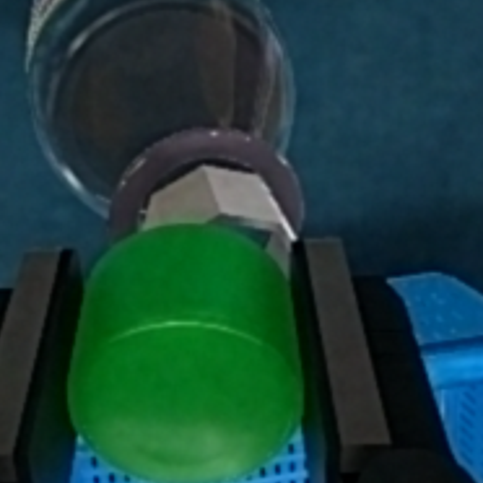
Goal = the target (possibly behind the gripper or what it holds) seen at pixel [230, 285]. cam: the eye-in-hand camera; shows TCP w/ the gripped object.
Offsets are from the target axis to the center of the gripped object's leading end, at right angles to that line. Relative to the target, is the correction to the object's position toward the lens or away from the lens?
Away from the lens
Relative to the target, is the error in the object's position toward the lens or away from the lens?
Toward the lens
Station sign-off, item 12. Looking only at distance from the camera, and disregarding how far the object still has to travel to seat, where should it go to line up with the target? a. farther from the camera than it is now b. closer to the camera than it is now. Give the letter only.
a
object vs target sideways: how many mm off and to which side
7 mm, left
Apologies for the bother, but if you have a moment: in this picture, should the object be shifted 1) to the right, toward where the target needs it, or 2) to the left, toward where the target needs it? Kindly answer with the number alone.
1
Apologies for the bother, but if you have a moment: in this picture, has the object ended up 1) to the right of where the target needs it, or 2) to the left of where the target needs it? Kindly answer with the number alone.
2
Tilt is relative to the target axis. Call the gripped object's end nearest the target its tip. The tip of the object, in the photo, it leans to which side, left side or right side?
right
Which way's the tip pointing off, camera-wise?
Toward the camera.
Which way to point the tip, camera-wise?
Away from the camera.
